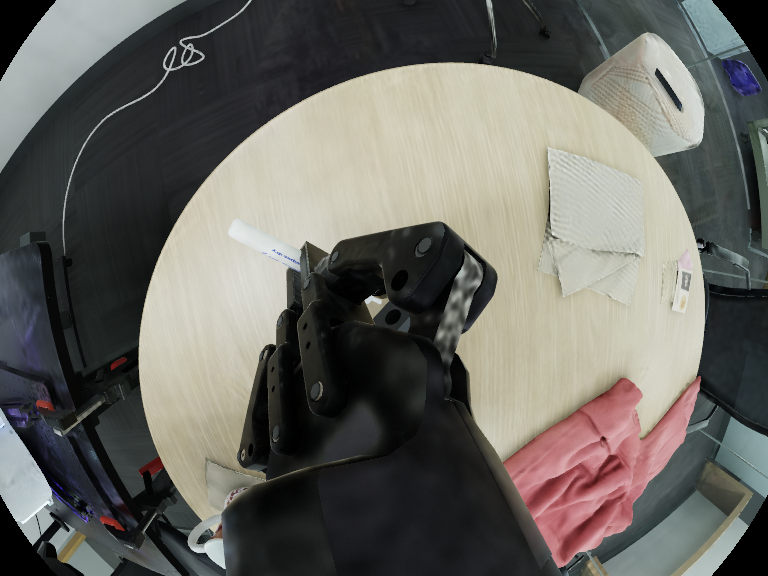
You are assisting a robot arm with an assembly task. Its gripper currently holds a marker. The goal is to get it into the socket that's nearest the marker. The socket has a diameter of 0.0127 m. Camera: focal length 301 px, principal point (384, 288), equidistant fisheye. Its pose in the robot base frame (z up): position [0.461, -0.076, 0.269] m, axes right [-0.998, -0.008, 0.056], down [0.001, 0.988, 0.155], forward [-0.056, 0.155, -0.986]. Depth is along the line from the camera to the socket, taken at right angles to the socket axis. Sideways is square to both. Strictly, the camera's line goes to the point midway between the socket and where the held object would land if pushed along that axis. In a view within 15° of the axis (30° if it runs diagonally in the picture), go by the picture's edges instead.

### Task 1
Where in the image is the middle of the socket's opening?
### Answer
(392, 316)
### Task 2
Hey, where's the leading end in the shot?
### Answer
(381, 302)
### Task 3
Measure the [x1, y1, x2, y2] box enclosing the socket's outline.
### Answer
[385, 309, 400, 324]
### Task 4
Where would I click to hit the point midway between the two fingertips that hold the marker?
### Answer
(312, 264)
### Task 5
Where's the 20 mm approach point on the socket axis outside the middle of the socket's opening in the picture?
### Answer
(377, 301)
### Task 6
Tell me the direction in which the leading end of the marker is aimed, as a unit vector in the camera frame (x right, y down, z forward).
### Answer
[0.72, 0.39, 0.58]
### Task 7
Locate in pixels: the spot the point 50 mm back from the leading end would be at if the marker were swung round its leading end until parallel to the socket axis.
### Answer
(333, 251)
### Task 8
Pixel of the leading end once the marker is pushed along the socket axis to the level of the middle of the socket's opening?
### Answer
(396, 318)
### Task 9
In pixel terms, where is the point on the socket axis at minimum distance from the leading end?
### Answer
(377, 300)
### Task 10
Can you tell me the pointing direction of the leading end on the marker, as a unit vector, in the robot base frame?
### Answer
[-0.75, 0.47, -0.47]
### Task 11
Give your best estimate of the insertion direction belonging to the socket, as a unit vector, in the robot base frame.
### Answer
[-0.54, 0.67, -0.51]
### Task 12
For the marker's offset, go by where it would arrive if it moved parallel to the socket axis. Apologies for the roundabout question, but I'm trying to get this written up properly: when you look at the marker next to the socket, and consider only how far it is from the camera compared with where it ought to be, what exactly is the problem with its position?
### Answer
It's too close to the camera
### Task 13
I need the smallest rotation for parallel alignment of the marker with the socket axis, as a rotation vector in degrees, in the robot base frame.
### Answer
[4, -8, -14]
